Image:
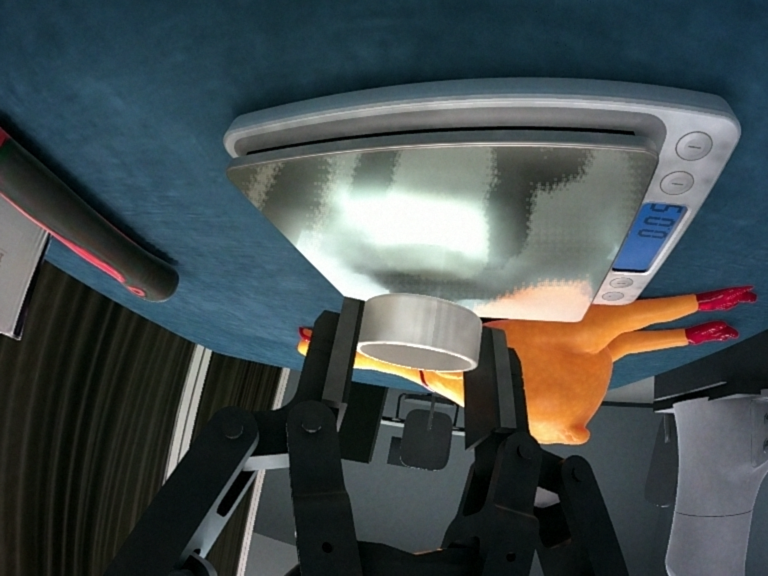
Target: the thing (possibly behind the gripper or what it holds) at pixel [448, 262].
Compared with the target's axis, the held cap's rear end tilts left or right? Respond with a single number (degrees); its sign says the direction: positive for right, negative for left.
0
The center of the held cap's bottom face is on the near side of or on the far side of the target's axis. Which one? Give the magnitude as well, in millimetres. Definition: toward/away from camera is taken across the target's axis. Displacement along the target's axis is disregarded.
20 mm to the far side
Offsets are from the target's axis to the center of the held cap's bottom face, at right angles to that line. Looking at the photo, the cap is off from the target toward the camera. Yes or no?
No
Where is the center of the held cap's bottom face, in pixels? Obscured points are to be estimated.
(422, 314)
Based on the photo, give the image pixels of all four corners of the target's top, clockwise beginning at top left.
(216, 169), (666, 150), (582, 323), (355, 309)
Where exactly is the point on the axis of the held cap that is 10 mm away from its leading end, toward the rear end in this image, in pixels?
(417, 342)
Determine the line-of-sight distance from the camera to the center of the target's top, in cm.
11.4 cm
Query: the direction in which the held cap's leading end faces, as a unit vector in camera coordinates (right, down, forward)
[0.18, -0.92, 0.35]
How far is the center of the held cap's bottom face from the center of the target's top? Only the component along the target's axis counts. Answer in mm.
11 mm
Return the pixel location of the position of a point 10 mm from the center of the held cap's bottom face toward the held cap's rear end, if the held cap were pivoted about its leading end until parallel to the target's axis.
(418, 342)
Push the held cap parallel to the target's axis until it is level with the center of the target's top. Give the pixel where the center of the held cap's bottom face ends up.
(426, 284)
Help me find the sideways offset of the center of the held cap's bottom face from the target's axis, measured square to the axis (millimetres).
21
